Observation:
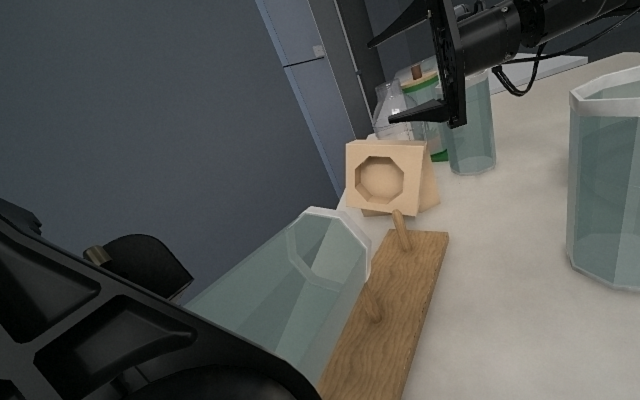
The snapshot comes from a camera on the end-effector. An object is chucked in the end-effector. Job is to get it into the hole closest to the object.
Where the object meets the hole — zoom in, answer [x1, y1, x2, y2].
[150, 40, 460, 350]
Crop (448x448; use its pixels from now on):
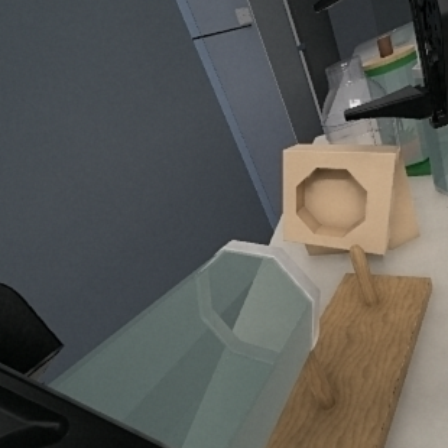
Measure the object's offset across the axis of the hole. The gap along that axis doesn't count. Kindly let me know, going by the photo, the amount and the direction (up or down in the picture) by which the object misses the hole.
Down, 4.7 mm
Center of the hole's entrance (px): [329, 203]
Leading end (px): [258, 300]
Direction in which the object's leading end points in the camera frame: [0.45, -0.35, 0.82]
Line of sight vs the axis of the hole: 21°
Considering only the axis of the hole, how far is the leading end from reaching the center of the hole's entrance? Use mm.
Unclear from this far: roughly 181 to 222 mm. A closer look would settle it.
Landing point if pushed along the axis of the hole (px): [334, 208]
